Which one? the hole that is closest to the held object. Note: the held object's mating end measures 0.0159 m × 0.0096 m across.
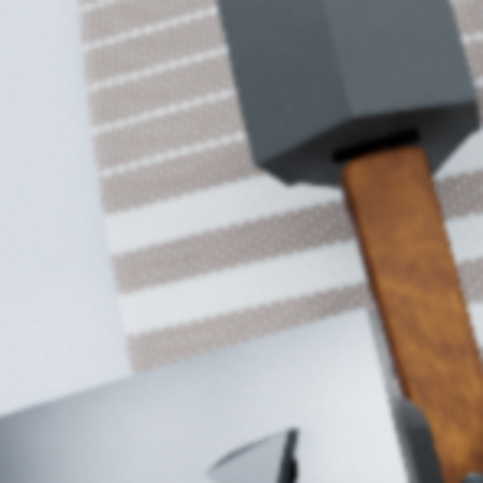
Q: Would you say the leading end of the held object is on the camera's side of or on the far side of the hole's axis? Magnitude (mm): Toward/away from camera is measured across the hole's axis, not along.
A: Unclear from this view: probably between 7 mm to the camera's side and 4 mm to the far side. I'd look again from closer, or from another side.
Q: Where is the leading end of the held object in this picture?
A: (378, 157)
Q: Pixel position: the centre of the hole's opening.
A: (374, 146)
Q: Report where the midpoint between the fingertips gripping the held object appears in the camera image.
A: (473, 481)
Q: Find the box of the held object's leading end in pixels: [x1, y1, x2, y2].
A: [337, 140, 419, 173]
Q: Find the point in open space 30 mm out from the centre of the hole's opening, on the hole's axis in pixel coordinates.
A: (417, 304)
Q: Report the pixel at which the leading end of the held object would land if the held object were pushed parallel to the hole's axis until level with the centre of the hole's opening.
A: (374, 143)
